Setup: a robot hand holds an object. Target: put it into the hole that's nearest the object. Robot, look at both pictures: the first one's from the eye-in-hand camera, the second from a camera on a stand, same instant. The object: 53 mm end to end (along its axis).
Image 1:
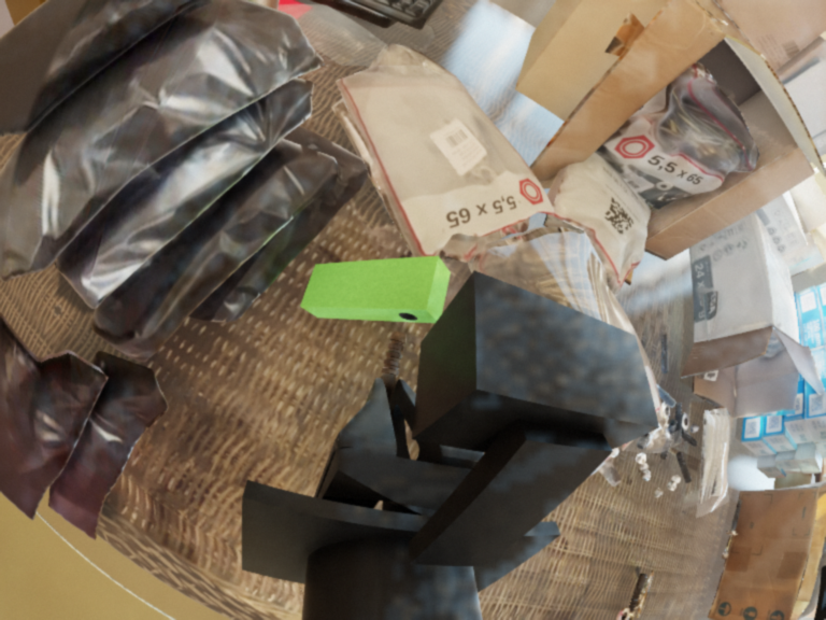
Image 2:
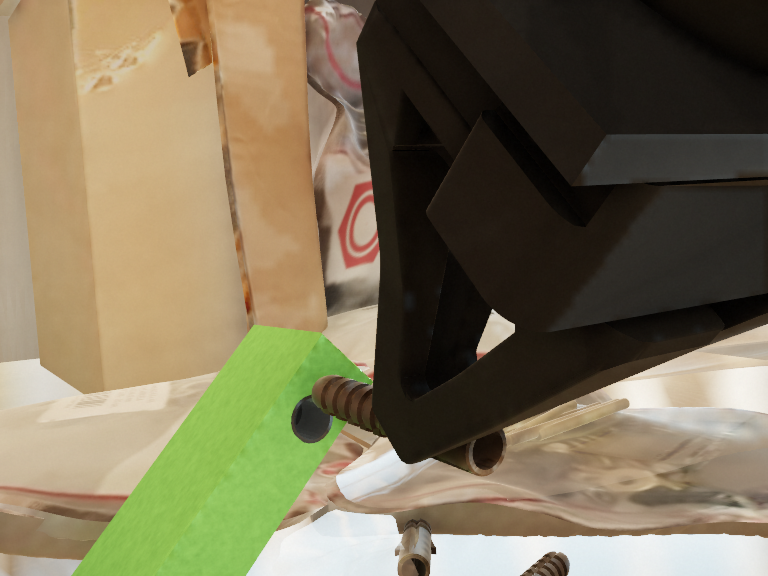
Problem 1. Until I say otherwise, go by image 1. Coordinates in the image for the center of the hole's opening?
(408, 316)

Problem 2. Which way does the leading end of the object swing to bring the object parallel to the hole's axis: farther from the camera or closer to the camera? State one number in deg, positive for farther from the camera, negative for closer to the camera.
5

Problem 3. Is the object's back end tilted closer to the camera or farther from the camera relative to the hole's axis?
Farther

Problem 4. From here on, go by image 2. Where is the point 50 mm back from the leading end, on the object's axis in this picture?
(476, 446)

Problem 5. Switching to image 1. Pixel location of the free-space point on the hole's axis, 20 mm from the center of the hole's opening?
(400, 348)

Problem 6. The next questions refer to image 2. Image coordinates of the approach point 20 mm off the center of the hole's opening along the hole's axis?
(359, 431)

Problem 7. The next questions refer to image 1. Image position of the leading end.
(399, 332)

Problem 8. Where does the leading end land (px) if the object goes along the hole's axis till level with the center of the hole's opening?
(405, 310)

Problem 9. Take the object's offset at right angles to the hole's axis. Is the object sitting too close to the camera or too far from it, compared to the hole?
Too close

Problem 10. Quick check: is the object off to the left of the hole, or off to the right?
It's off to the left.

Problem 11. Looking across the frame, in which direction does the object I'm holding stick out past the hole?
To the left.

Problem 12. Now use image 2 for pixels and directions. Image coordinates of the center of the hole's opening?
(312, 419)

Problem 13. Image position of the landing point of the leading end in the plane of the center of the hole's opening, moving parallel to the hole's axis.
(293, 385)

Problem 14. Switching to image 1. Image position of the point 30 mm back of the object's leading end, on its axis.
(386, 385)

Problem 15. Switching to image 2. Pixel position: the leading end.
(324, 391)

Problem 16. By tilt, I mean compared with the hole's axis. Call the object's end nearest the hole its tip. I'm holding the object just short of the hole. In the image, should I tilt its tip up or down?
Down

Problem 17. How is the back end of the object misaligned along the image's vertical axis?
Tilted down
